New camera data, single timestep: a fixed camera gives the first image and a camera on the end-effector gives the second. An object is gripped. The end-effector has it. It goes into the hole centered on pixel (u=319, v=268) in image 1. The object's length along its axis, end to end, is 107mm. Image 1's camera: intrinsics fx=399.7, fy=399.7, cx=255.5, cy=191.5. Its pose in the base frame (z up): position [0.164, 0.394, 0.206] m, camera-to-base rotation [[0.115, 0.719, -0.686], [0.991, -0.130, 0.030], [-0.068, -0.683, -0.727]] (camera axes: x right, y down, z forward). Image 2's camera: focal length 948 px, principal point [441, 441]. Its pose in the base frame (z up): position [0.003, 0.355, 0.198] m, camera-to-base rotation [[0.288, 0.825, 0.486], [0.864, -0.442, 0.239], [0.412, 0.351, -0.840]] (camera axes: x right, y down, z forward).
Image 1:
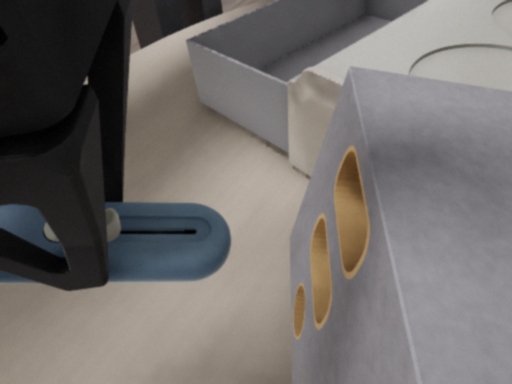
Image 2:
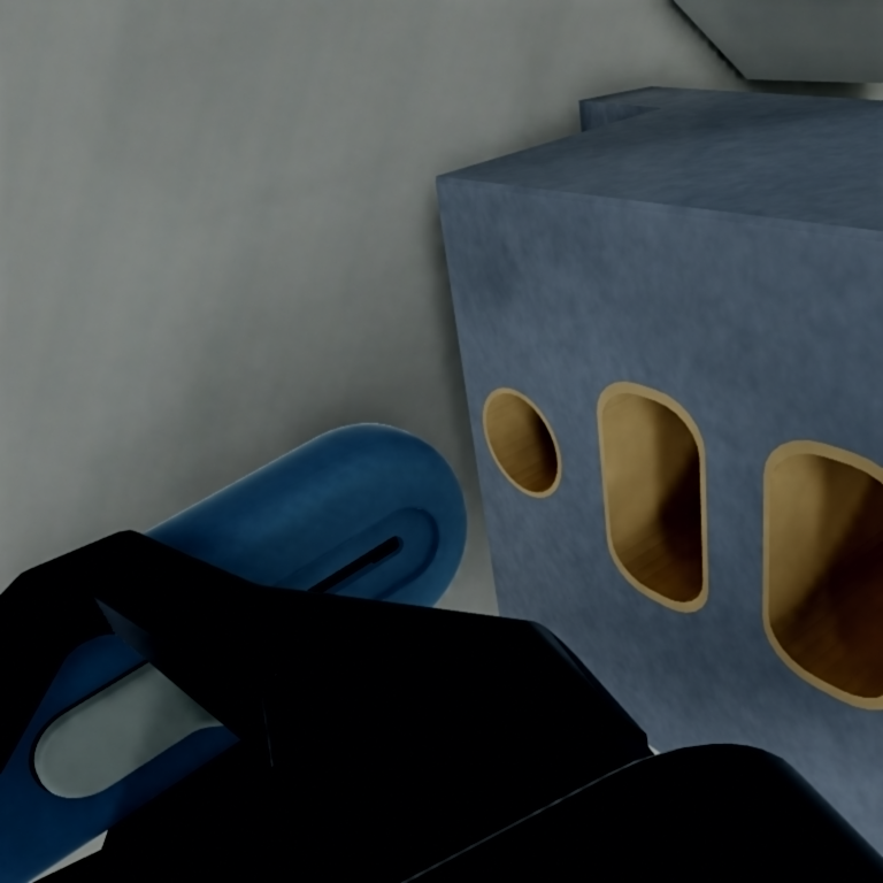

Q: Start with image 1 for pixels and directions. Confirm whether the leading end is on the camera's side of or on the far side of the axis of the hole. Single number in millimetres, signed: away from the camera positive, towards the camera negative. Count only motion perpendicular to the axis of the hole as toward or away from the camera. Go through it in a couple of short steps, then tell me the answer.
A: Image 1: leading end at [231, 240], hole at [319, 268]
Image 2: leading end at [451, 481], hole at [651, 500]
Let g be the gap along the axis, d the offset away from image 1's camera, and s the offset downward in image 1
s ≈ -5.9 mm
In image 1 it looks 33.2 mm out along the axis: 0.97 g + 0.25 d + 0.01 s = 33.2
In image 2 it looks -16.7 mm across the axis (down is positive): -0.97 d + 0.25 s = -16.7
Solving: g = 30.2 mm, d = 15.7 mm
Answer: 15.7

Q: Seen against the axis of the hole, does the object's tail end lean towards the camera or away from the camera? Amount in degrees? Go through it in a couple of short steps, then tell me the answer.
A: Leading end at [231, 240]
50 mm back along its center line: [90, 240]
If it were straight, that would be at [94, 224]
The difference has a component of 1.5 px towards the camera
At about 0.87 px/mm, that's 1.5 / 0.87 = 1.7 mm
Its tail end leans asin(1.7 / 50) = 2° that way, so its leading end points away from the camera
Answer: 2° towards

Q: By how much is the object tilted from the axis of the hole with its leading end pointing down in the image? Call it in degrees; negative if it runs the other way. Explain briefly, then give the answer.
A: Leading end at [231, 240]
50 mm back along its center line: [90, 240]
If it were straight, that would be at [94, 224]
The difference has a component of 16.5 px down in the image
At about 2.82 px/mm, that's 16.5 / 2.82 = 5.9 mm
Its tail end leans asin(5.9 / 50) = 7° that way, so its leading end points up in the image
Answer: -7

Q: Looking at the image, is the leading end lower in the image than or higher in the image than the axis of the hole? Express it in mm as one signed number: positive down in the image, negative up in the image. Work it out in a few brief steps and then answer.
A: Leading end at [231, 240], hole at [319, 268]
Gap along the axis ≈ 30.3 mm
Pushed straight in, it lands at [310, 250]
Its miss has a component of 16.6 px up in the image
Scale that way ≈ 2.83 px/mm
Offset = 16.6 / 2.83 = 5.9 mm
Answer: -5.9
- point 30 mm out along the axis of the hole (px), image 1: [231, 257]
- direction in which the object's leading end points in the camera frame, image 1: [0.99, 0.02, 0.13]
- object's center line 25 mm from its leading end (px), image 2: [303, 571]
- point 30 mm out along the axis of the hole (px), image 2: [507, 585]
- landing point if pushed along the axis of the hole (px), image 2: [601, 406]

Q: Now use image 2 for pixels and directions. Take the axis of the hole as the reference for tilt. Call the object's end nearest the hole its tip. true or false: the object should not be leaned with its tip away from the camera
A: false

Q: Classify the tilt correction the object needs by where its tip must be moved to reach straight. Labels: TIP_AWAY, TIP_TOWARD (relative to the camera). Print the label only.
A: TIP_AWAY
